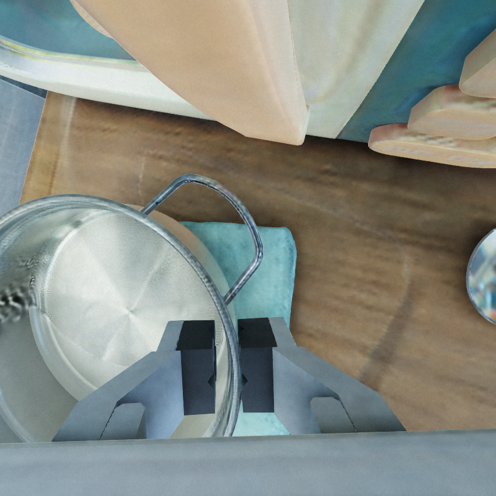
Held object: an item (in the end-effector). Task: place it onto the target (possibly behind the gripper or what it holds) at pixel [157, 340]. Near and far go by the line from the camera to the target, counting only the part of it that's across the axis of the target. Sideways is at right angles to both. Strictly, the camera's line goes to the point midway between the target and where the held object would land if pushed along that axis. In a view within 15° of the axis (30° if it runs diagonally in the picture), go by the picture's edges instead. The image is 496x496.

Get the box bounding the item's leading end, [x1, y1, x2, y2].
[43, 207, 232, 408]

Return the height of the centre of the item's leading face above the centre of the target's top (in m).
0.0084 m

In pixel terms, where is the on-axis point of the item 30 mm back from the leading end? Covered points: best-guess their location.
[78, 358]

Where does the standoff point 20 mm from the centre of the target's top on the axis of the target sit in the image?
[129, 367]

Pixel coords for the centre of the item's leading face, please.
[131, 309]

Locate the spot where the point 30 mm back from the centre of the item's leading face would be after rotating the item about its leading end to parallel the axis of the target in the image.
[71, 346]

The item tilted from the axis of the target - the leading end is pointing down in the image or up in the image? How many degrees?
up, 7 deg

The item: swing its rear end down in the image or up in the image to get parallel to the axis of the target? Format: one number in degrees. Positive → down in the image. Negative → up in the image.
-7

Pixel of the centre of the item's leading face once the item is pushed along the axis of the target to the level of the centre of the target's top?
[142, 302]

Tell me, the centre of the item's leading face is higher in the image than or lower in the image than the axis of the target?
higher
